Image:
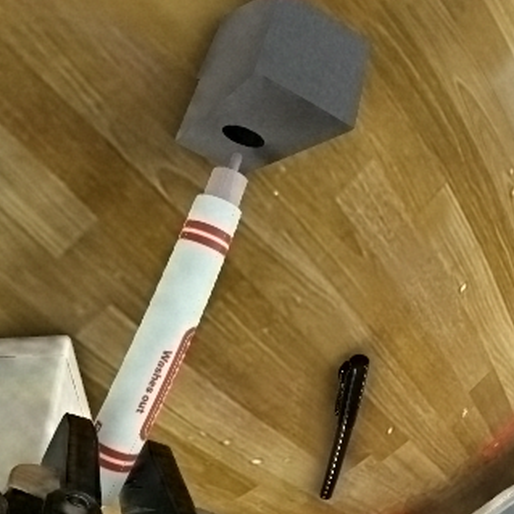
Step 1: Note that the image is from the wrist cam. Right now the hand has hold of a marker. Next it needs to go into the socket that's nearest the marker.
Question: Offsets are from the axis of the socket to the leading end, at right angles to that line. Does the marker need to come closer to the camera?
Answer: Yes.

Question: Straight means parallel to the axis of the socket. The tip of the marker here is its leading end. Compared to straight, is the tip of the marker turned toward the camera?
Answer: No
